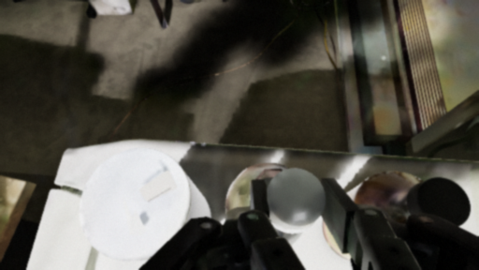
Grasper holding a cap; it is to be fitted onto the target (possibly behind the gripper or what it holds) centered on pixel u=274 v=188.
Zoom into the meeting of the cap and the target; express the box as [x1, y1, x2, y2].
[210, 110, 370, 270]
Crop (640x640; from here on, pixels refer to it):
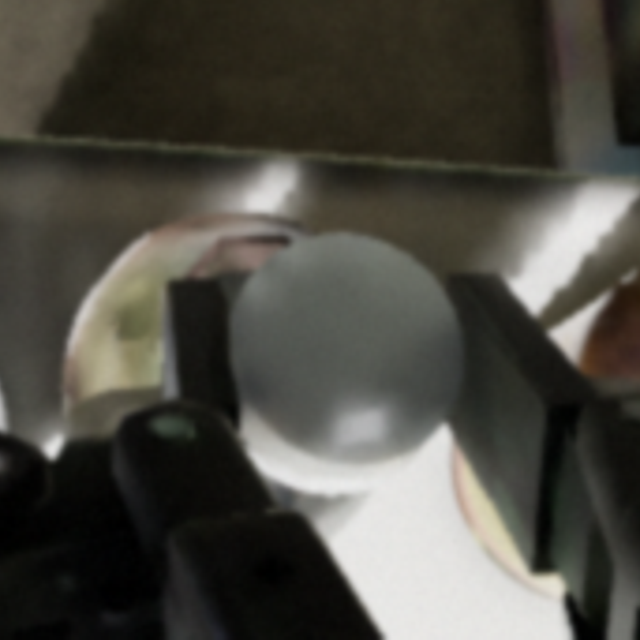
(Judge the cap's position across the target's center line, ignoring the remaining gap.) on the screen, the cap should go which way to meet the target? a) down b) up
b
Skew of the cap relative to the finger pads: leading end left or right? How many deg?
left, 1 deg
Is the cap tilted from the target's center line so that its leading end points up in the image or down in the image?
down
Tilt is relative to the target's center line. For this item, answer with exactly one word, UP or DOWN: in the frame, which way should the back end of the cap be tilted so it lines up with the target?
DOWN
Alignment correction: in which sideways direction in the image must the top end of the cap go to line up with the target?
Left
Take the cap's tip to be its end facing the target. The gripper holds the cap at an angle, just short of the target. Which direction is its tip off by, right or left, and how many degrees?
Left, 3 degrees
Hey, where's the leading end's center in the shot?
x=324, y=380
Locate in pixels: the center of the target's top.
x=258, y=313
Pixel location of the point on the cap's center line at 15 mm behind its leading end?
x=344, y=353
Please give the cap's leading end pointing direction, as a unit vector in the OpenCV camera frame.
[-0.02, 0.43, 0.90]
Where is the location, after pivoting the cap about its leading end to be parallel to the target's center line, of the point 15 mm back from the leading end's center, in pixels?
x=339, y=362
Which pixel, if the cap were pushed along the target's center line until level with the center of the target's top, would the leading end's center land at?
x=318, y=388
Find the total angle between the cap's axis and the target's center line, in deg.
5 deg
